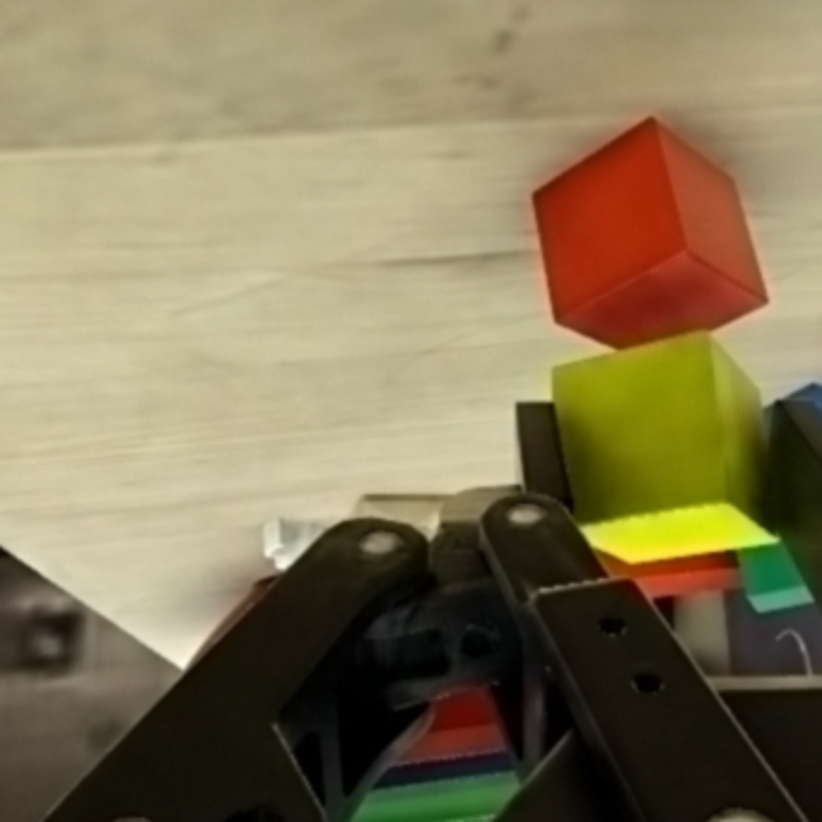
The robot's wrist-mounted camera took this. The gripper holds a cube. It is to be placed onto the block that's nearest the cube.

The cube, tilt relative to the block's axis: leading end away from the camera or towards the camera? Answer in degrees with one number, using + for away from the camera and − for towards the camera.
-0.1

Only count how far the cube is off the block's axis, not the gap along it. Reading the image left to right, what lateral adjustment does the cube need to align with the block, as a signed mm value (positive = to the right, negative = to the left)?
+3.4 mm

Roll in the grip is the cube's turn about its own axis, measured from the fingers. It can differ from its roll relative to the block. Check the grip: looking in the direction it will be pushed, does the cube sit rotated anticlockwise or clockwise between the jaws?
It sits rotated anticlockwise between the jaws.

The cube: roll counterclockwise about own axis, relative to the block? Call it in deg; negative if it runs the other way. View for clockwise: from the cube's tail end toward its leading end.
-12.3

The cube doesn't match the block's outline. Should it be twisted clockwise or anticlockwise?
anticlockwise

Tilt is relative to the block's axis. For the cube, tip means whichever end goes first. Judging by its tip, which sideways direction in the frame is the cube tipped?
Right

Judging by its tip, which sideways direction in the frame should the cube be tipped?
Left
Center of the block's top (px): (663, 314)
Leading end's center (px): (658, 377)
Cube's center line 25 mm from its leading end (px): (670, 512)
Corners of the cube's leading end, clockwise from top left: (548, 366), (707, 326), (760, 388), (618, 418)
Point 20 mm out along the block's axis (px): (686, 413)
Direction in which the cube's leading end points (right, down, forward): [-0.02, -0.92, 0.40]
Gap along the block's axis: 12.1 mm
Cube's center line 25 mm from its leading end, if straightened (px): (687, 510)
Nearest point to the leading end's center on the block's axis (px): (677, 373)
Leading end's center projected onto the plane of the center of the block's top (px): (645, 318)
